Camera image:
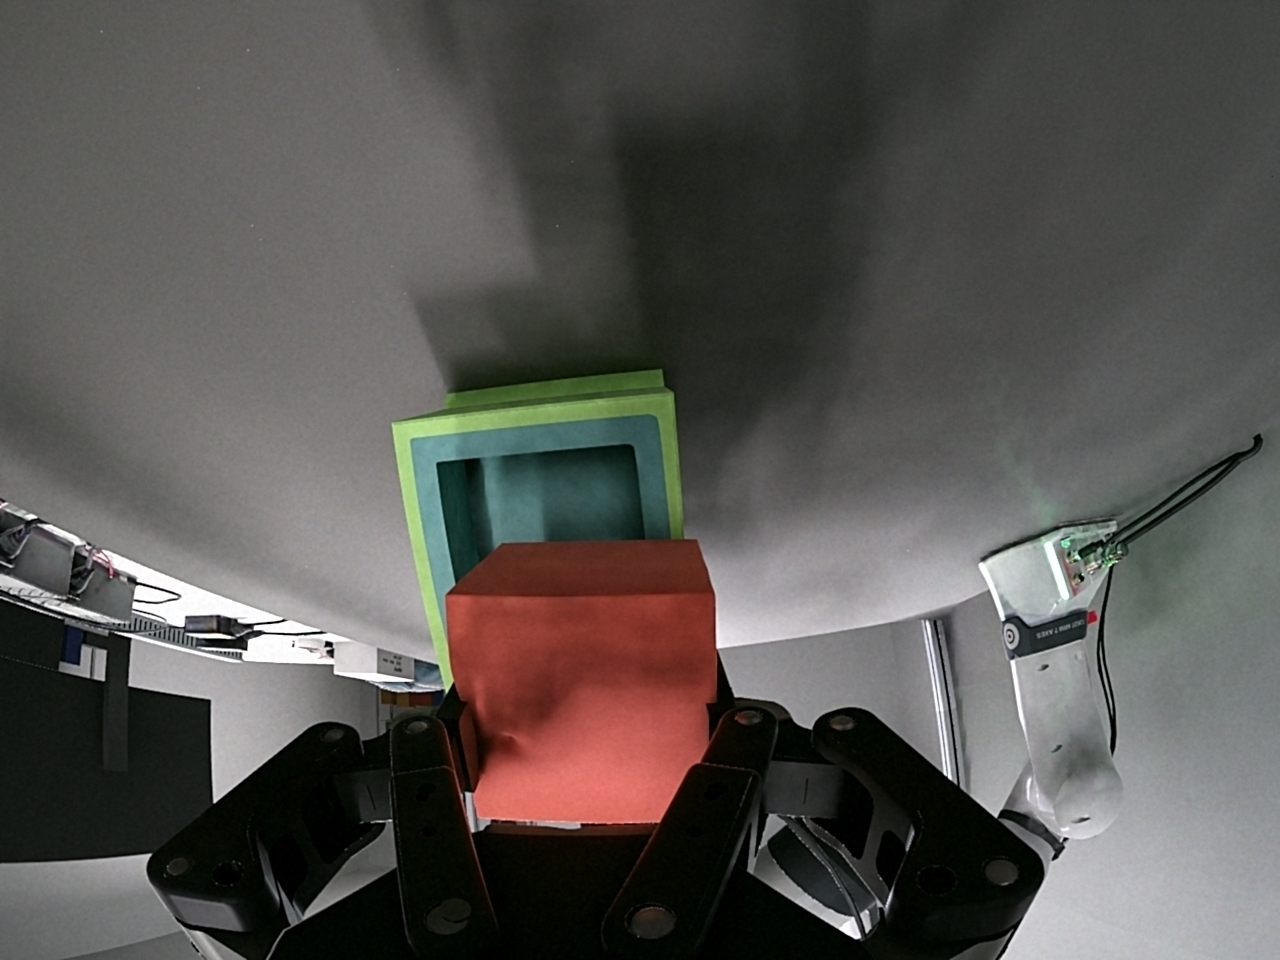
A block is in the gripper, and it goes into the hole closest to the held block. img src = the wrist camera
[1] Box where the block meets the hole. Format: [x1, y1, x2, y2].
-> [340, 350, 930, 940]
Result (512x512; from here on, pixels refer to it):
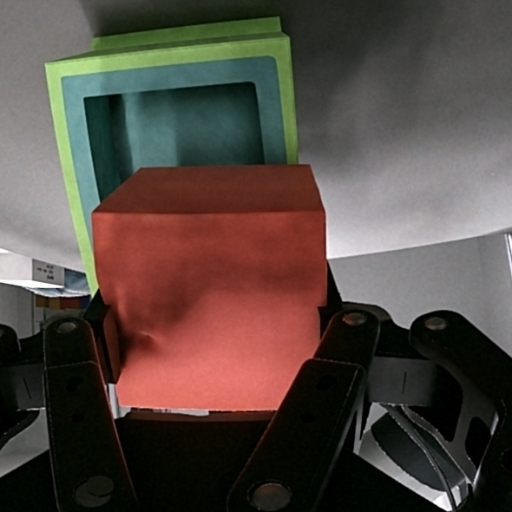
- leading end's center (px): (229, 251)

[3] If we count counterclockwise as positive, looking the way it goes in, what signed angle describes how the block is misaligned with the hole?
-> -3°

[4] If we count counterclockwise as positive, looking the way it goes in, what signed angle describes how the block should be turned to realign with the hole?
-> 3°
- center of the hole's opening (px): (178, 179)
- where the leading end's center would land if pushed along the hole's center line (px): (229, 244)

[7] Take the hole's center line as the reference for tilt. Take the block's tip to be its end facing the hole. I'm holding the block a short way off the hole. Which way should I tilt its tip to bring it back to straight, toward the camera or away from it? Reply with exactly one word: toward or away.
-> toward
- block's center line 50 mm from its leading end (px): (220, 321)

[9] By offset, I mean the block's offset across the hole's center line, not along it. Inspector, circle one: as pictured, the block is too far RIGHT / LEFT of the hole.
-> Right

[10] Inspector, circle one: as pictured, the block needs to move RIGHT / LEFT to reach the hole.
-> Left
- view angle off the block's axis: 23 degrees
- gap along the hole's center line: 5.5 mm
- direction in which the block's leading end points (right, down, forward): [-0.01, -0.12, 0.99]

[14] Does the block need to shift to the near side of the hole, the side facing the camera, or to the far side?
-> near

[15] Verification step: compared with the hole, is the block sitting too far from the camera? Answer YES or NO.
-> YES
